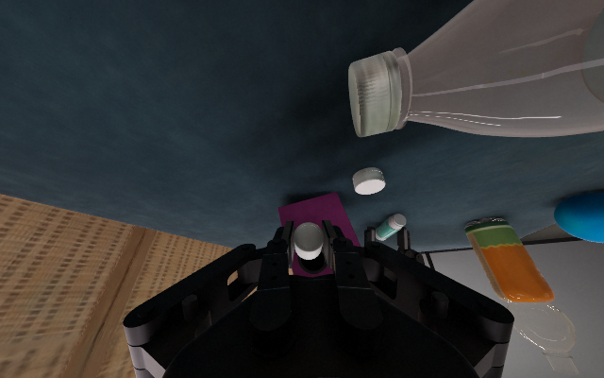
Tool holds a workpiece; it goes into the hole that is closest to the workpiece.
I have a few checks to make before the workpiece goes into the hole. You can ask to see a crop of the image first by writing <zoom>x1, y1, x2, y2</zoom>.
<zoom>260, 210, 360, 310</zoom>
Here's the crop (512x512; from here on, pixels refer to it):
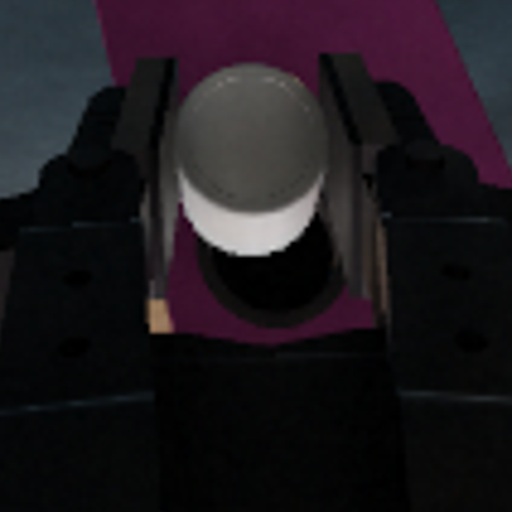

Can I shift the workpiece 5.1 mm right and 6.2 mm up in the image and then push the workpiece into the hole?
No. That move goes the wrong way. Tilt the workpiece's rear end 5° down in the image, pivoting on its leading end. Move the workpiece 5.1 mm right and 6.2 mm down in the image. Then push it straight in.
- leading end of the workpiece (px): (249, 183)
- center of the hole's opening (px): (274, 241)
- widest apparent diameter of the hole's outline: 137 px
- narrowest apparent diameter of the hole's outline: 128 px
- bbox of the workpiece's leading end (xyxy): [180, 117, 318, 255]
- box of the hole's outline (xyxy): [210, 175, 338, 311]
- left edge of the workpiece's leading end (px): (180, 183)
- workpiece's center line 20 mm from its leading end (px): (250, 145)
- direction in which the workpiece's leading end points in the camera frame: [0.02, 0.57, 0.82]
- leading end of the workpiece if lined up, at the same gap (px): (278, 218)
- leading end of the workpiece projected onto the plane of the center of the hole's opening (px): (248, 208)
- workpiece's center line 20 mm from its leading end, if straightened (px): (249, 155)
